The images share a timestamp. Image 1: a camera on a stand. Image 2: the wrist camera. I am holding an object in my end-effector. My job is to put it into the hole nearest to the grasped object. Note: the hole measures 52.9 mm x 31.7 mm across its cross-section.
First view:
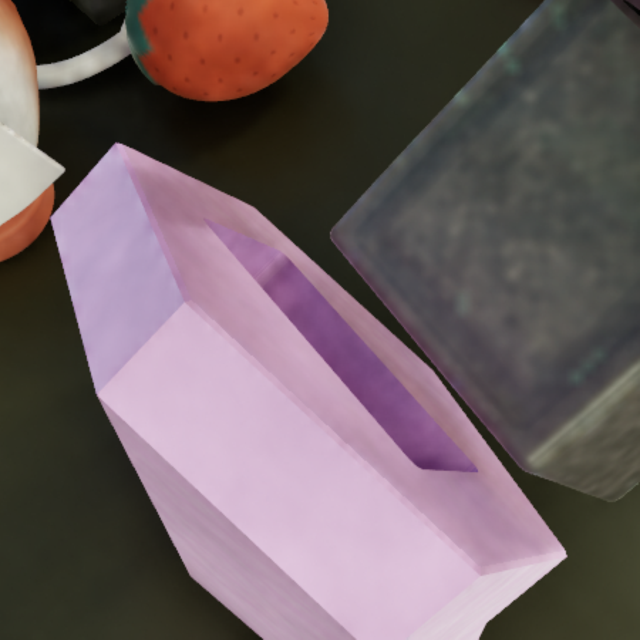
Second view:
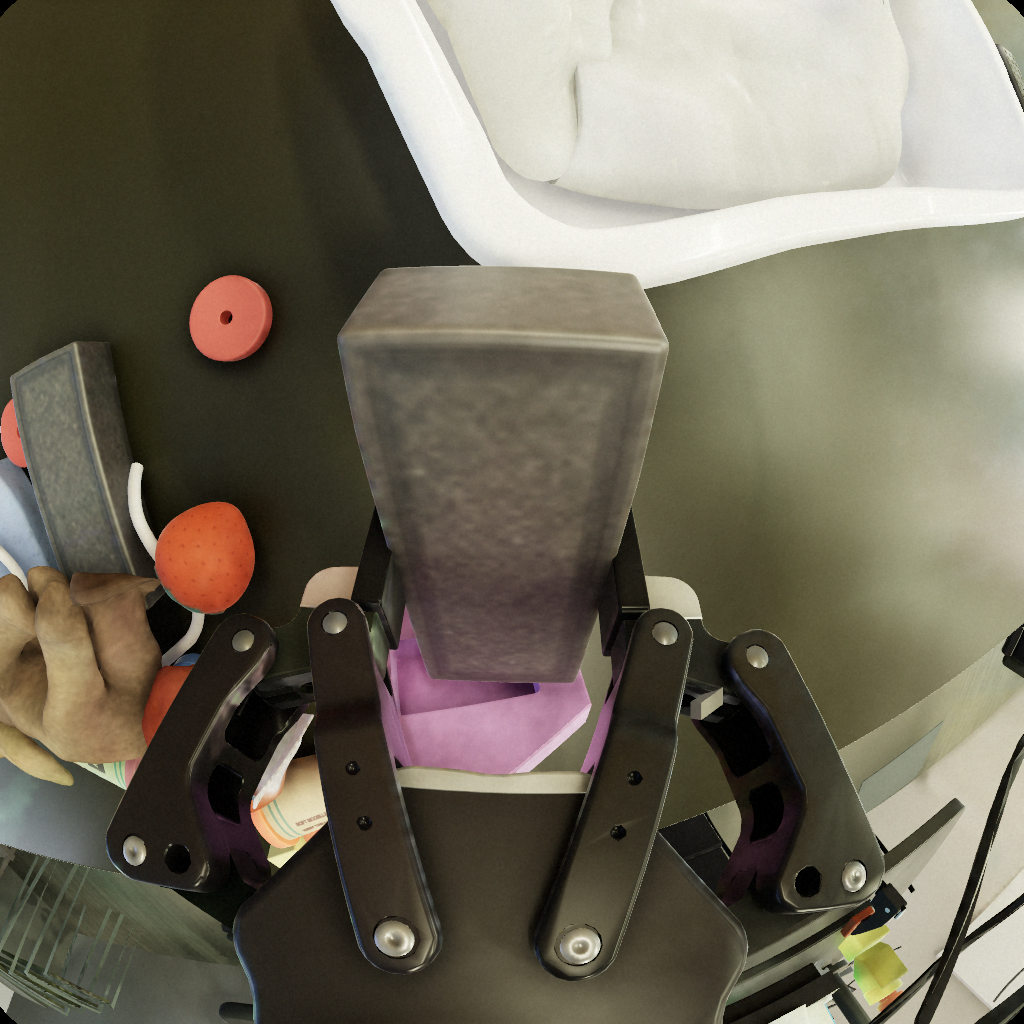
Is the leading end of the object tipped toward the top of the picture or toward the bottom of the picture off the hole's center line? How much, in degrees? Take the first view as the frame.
1 degree down
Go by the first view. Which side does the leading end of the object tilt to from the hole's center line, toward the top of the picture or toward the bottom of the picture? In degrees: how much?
1 degree down
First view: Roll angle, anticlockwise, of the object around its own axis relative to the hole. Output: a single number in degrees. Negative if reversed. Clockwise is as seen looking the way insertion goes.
-13
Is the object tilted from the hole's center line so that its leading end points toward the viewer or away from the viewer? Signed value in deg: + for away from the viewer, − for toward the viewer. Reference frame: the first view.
3
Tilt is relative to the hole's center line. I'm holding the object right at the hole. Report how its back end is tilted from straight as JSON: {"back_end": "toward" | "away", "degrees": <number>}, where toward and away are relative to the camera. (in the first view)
{"back_end": "toward", "degrees": 3}
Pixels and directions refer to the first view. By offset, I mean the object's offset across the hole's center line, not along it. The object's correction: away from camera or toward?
Away from the camera.
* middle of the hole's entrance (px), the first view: [339, 343]
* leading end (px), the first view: [459, 365]
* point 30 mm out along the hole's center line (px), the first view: [475, 210]
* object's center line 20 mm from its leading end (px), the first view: [558, 271]
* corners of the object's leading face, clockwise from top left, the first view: [321, 235], [414, 283], [612, 509], [522, 478]
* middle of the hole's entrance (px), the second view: [461, 667]
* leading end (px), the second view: [503, 646]
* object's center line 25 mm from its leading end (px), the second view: [503, 610]
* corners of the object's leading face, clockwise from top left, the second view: [437, 608], [572, 612], [575, 684], [429, 680]
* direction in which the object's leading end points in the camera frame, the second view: [-0.02, 0.67, 0.74]
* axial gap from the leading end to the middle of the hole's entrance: 11.8 mm
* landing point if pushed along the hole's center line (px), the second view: [503, 661]
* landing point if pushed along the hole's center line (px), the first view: [403, 417]
